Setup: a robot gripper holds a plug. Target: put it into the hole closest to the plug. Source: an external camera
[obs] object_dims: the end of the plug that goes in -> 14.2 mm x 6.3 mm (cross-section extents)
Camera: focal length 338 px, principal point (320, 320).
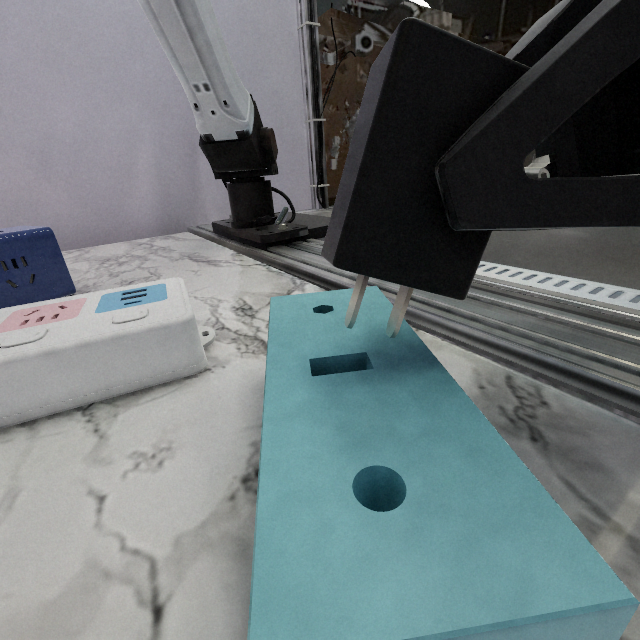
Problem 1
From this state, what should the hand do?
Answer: Tilt the plug's upper end 19° left and 11° towards the camera, pivoting on its leading end. Shift the plug 8.4 mm left and 3.1 mm towards the camera. Then slide it straight in.
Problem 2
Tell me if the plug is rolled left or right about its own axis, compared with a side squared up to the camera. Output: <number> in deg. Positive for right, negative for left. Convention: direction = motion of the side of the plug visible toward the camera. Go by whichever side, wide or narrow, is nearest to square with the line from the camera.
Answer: 21
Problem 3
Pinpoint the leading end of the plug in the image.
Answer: (369, 331)
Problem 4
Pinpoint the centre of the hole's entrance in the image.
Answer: (340, 363)
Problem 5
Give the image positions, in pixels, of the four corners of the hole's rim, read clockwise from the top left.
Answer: (309, 358), (366, 352), (374, 368), (311, 376)
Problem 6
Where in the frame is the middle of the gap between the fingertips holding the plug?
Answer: (418, 199)
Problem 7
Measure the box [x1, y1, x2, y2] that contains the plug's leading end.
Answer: [343, 323, 395, 340]
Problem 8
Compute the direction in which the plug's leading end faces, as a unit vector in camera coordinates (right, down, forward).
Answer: [-0.26, 0.93, 0.26]
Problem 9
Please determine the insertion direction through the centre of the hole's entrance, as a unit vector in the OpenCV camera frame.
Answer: [0.07, 0.91, 0.42]
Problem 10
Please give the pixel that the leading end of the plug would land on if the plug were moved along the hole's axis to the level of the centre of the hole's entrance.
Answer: (369, 357)
